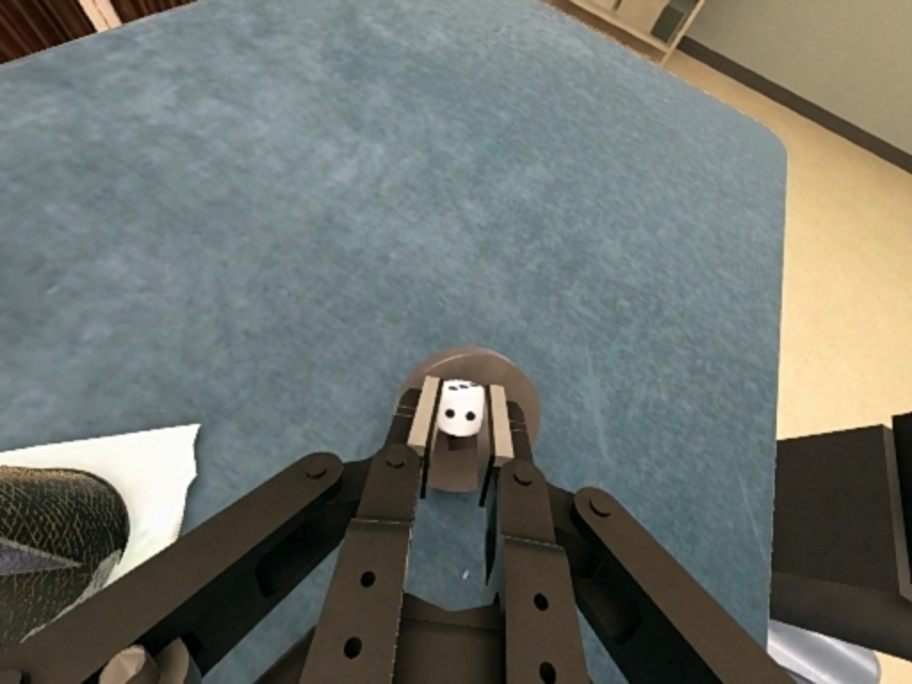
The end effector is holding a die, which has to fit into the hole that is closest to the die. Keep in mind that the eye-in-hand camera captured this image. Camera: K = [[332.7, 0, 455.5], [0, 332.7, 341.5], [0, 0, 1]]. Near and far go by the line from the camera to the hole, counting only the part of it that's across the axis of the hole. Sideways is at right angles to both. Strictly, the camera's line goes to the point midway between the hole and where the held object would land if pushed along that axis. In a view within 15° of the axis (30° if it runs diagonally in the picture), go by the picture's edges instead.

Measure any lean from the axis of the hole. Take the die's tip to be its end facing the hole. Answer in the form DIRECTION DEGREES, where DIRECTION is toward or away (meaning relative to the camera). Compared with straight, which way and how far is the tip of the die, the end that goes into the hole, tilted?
away 10

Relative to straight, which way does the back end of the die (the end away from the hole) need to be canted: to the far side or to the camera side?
Far side

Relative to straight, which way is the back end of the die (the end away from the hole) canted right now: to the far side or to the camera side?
Camera side

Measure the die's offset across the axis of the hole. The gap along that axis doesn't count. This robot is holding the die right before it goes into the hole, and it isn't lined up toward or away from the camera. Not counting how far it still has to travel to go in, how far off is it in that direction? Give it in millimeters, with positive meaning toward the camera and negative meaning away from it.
+20.9 mm

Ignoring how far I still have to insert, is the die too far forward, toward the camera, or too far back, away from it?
It's too far forward.

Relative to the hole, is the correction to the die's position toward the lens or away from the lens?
Away from the lens

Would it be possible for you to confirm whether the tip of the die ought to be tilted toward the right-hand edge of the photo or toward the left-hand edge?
It ought to be tilted toward the left-hand edge.

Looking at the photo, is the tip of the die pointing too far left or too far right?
It's pointing too far right.

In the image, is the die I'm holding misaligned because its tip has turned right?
Yes

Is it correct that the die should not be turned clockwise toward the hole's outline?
Yes

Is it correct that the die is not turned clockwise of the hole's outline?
No

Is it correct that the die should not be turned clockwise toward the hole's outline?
Yes
